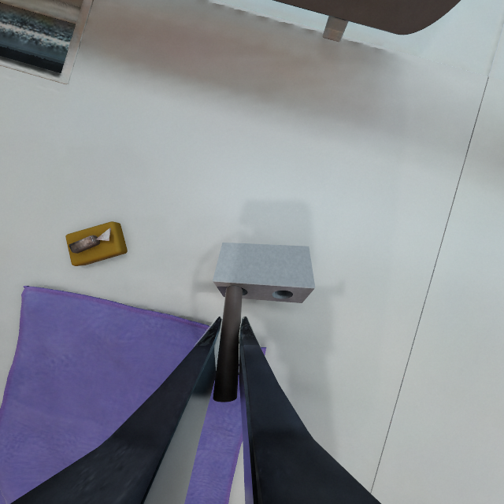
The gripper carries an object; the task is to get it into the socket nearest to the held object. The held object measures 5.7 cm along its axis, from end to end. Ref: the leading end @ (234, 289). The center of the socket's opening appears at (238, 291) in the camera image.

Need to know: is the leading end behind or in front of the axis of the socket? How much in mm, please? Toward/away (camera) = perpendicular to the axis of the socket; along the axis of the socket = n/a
Can't tell exactly from this view: somewhere between 9 mm in front and 1 mm behind. A closer look or another angle would help.
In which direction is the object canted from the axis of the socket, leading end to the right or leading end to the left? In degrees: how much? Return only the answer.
left, 4°
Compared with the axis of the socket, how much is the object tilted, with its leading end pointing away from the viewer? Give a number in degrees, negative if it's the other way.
3
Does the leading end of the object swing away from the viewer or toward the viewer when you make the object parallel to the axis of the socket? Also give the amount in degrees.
toward, 3°
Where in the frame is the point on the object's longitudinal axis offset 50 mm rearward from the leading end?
(227, 379)
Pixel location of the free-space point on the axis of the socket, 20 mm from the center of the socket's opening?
(233, 319)
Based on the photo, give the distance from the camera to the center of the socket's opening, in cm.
11.8 cm
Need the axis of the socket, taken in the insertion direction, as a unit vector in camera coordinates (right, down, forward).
[0.09, -0.82, 0.56]
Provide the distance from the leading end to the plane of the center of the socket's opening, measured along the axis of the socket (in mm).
1 mm
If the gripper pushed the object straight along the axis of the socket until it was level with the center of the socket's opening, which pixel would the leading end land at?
(234, 288)
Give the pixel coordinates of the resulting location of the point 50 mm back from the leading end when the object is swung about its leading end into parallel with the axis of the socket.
(219, 378)
